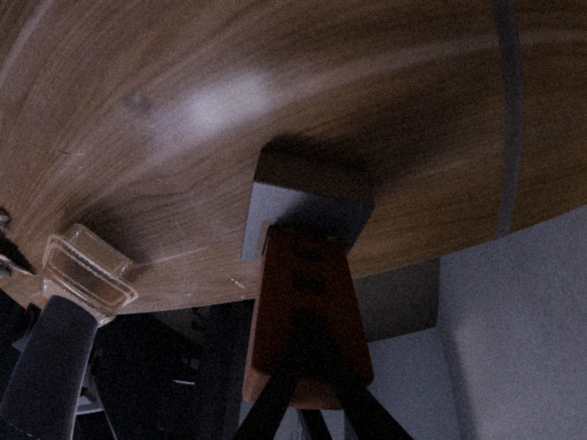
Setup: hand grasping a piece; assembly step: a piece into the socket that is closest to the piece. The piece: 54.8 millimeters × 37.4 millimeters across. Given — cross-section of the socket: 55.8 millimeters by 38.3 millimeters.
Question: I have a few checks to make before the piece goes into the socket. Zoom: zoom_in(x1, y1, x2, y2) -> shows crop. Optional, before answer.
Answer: zoom_in(170, 170, 430, 430)
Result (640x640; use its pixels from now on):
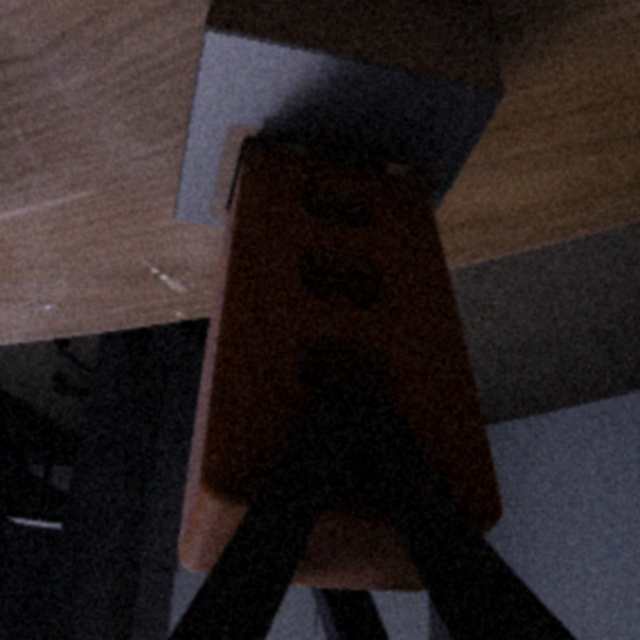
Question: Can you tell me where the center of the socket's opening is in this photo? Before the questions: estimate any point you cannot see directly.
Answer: [321, 193]
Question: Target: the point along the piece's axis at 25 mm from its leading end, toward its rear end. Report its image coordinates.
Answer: [324, 262]
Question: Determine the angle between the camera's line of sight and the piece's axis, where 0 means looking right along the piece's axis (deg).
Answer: 36
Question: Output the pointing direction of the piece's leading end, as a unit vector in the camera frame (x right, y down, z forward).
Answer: [0.00, -0.49, 0.87]
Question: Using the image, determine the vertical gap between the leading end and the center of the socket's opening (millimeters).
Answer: 7.4
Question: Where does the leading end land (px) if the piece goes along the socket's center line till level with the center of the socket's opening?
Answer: [323, 189]
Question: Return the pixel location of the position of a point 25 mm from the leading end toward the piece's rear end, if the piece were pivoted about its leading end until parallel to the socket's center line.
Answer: [321, 277]
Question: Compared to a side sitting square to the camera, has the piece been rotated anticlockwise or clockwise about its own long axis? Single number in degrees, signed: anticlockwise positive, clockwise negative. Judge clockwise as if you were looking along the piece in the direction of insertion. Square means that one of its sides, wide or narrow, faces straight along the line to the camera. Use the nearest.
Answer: -17
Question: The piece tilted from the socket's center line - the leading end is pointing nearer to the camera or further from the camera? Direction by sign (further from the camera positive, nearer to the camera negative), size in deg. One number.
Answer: 14
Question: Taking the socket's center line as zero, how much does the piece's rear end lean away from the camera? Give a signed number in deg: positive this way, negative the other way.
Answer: -14
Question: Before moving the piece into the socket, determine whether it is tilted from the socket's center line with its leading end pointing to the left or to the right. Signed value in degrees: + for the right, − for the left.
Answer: -2
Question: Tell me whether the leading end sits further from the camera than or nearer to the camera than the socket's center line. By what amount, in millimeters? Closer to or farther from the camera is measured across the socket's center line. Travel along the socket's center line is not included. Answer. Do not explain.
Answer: 1.7 mm nearer
